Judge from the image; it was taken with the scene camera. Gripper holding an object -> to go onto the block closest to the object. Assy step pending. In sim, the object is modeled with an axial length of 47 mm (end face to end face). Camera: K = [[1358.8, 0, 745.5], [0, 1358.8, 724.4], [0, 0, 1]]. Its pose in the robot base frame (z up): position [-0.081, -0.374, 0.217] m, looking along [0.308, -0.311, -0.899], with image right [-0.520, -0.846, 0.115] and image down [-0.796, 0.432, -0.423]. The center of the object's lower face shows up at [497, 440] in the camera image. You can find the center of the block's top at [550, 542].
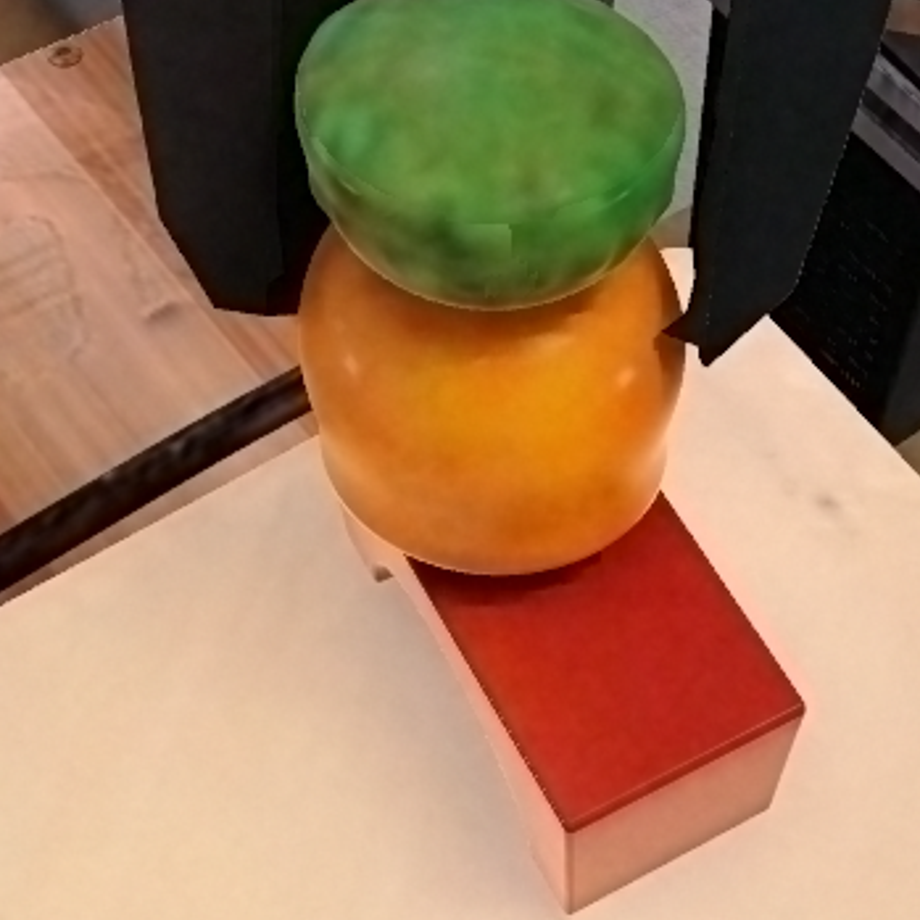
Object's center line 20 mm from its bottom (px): [494, 299]
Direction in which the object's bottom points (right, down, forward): [-0.14, 0.50, 0.86]
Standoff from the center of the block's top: 3.5 mm
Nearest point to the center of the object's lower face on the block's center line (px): [550, 523]
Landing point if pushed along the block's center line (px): [499, 460]
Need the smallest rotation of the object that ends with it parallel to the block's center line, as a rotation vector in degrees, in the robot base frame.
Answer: [-4, -3, 0]
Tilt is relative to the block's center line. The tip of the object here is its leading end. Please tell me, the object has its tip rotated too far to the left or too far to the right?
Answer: Too far to the left.
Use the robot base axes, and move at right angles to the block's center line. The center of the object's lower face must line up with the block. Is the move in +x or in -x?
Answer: -x
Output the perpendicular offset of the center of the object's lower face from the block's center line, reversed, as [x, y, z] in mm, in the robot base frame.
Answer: [-11.9, 0.0, 0.0]
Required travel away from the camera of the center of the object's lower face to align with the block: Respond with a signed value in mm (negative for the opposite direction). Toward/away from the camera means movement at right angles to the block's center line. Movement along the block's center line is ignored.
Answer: -10.8
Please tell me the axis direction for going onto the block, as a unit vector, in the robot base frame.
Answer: [0.00, 0.00, -1.00]
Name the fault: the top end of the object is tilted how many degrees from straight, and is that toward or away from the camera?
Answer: 5 degrees away from the camera
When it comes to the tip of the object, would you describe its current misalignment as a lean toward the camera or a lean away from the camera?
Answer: Toward
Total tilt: 5 degrees
